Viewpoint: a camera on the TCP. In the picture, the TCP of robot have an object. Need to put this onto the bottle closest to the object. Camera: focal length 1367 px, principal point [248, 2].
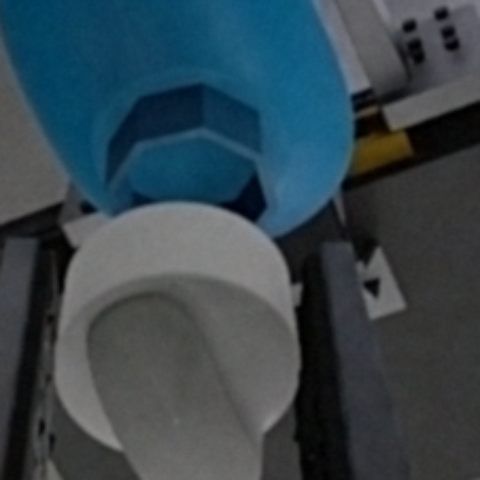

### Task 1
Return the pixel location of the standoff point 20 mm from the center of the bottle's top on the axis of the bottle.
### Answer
[193, 286]
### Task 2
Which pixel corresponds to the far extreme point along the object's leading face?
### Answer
[179, 376]
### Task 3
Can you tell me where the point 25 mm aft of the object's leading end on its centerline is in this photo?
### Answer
[177, 426]
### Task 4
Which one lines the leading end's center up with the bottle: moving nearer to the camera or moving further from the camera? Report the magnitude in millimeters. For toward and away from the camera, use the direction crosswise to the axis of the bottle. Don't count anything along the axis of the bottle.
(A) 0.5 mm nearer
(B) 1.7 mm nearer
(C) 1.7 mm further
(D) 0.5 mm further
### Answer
B
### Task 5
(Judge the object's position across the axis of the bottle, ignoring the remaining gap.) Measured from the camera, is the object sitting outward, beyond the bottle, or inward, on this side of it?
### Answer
Outward
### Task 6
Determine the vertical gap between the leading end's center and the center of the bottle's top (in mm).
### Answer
19.3 mm
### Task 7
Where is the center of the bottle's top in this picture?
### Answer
[191, 199]
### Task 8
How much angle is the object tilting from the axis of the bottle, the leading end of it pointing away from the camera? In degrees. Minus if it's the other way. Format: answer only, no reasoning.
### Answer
0
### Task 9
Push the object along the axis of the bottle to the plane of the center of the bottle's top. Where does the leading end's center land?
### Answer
[177, 208]
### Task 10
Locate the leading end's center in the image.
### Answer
[178, 292]
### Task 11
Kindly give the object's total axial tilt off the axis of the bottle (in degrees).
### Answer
0°
